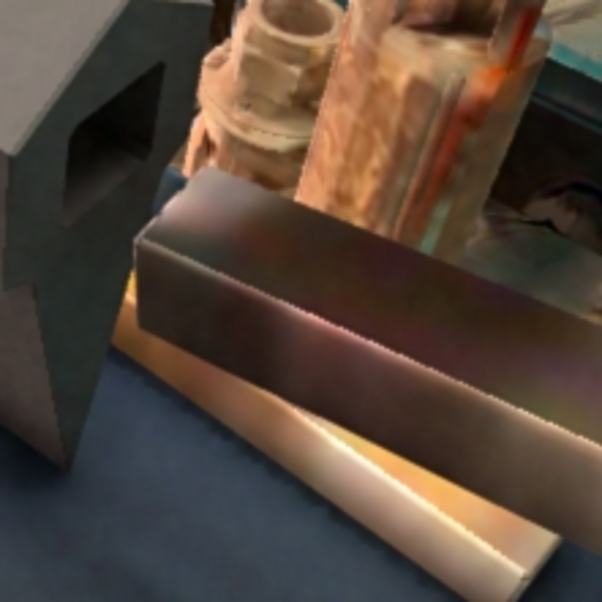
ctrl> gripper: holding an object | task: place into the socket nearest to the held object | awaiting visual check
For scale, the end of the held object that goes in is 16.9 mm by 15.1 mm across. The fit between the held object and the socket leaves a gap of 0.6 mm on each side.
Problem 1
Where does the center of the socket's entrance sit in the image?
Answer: [113, 145]

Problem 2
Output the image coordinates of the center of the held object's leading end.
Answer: [167, 243]

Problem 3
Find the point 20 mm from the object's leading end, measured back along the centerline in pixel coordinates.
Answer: [315, 311]

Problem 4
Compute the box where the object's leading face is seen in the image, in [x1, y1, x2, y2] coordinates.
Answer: [124, 156, 205, 329]

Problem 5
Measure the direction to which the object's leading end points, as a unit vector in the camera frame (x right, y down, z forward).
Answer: [-0.81, -0.39, 0.44]

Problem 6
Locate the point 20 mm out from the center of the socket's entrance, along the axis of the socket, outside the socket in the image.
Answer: [254, 229]

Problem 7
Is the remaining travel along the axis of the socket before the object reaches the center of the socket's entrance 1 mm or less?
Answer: No

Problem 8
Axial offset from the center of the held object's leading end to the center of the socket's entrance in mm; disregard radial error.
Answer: 9.8 mm

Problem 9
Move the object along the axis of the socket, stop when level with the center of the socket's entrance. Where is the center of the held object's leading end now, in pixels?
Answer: [102, 203]

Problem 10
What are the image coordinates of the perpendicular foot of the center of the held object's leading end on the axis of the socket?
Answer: [180, 185]

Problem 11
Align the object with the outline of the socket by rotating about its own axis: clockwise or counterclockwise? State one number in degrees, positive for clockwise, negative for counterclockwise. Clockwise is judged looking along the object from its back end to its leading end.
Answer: 2

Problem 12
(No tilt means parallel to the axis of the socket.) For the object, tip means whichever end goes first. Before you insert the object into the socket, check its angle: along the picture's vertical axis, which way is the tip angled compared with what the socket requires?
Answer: Down

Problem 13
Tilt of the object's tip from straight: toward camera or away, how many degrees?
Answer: Away, 5°

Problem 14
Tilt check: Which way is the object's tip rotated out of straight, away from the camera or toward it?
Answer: The tip is rotated 5° away from the camera.

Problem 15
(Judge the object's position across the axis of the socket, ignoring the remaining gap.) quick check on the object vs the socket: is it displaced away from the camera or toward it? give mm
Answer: away from the camera, 6.3 mm
